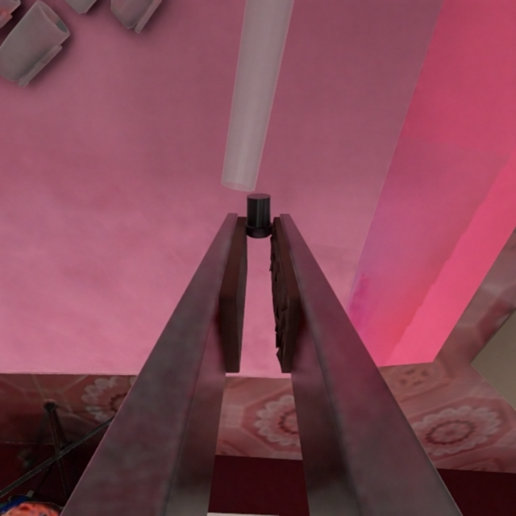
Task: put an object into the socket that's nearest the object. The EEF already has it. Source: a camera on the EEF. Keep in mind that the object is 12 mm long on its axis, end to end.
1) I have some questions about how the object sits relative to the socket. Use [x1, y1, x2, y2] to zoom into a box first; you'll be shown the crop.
[190, 150, 310, 270]
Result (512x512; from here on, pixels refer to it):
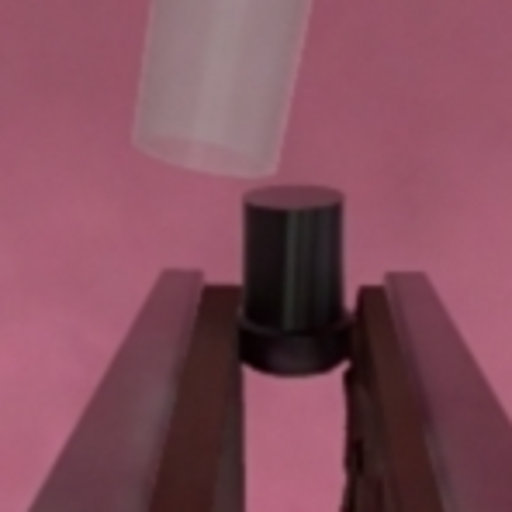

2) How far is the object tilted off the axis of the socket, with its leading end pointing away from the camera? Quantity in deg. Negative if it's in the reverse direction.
0
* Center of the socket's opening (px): [204, 155]
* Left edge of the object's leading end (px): [240, 196]
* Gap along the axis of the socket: 0.15 cm
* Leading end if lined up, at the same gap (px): [200, 177]
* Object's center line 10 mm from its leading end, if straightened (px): [263, 332]
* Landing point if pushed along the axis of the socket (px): [297, 174]
